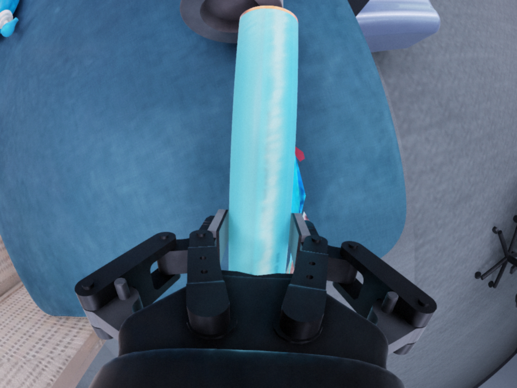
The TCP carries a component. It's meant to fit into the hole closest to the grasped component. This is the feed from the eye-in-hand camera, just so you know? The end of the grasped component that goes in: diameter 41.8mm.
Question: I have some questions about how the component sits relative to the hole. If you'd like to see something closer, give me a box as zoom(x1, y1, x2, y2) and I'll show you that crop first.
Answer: zoom(130, 0, 410, 280)
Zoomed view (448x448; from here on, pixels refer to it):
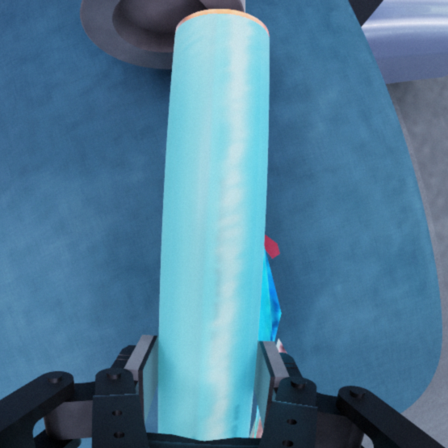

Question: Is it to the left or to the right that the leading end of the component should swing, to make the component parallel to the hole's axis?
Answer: Right

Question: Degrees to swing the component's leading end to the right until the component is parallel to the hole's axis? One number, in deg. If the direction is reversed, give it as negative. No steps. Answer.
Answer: +2

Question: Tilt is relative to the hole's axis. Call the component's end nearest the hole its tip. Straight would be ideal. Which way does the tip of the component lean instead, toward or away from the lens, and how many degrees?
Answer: Toward the lens, 11°

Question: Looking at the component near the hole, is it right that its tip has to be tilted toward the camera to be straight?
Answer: No
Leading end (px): (222, 33)
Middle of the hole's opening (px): (161, 22)
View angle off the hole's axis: 44°
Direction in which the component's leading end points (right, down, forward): [0.05, -0.98, -0.17]
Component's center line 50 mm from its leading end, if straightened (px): (217, 121)
